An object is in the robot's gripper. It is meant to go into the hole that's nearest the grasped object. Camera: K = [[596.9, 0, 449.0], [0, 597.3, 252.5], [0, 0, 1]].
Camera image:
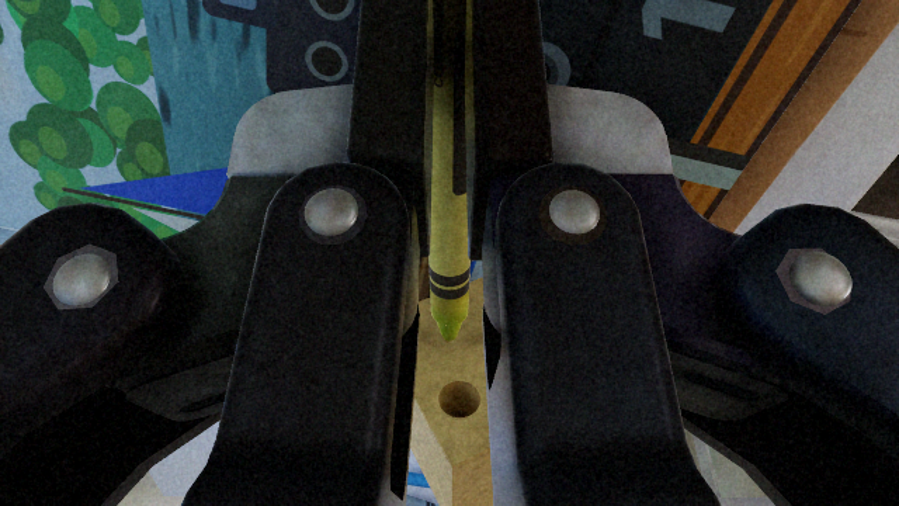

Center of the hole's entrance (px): [459, 398]
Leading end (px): [449, 337]
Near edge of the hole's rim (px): [459, 417]
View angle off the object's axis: 37 degrees
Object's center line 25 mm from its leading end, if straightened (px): [449, 257]
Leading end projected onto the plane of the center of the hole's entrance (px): [449, 343]

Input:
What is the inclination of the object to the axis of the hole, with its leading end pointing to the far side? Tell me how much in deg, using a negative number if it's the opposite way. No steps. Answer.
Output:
+1

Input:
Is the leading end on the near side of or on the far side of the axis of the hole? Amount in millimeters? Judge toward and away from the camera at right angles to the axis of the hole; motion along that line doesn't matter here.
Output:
Far side, 14.2 mm

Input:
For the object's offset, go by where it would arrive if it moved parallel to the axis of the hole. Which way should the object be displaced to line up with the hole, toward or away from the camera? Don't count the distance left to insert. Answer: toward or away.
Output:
toward

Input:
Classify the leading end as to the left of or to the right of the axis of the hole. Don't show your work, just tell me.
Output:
Left
